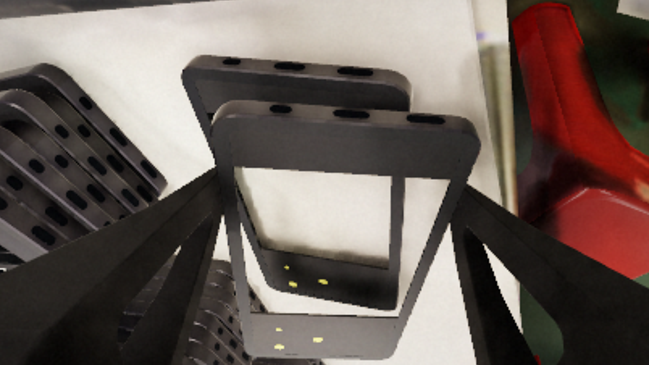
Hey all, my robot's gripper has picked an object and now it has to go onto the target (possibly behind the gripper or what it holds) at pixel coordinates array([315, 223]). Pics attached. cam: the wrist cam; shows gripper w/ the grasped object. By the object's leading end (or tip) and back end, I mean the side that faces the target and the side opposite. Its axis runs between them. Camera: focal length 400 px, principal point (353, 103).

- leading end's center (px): (330, 262)
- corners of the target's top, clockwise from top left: (170, 63), (413, 83), (397, 314), (267, 290)
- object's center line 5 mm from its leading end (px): (330, 274)
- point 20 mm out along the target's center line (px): (302, 267)
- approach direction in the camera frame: [0.19, -0.66, 0.73]
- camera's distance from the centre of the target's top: 18.2 cm
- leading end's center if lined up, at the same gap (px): (305, 256)
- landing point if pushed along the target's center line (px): (339, 228)
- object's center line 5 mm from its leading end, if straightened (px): (327, 274)
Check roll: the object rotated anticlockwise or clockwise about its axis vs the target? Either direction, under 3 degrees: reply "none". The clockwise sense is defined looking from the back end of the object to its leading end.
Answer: clockwise
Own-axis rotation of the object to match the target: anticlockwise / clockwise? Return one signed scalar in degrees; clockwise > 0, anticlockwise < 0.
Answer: -8.3
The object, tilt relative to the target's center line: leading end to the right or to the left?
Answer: left
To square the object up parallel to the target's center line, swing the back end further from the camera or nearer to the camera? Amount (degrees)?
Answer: further, 5.7 degrees
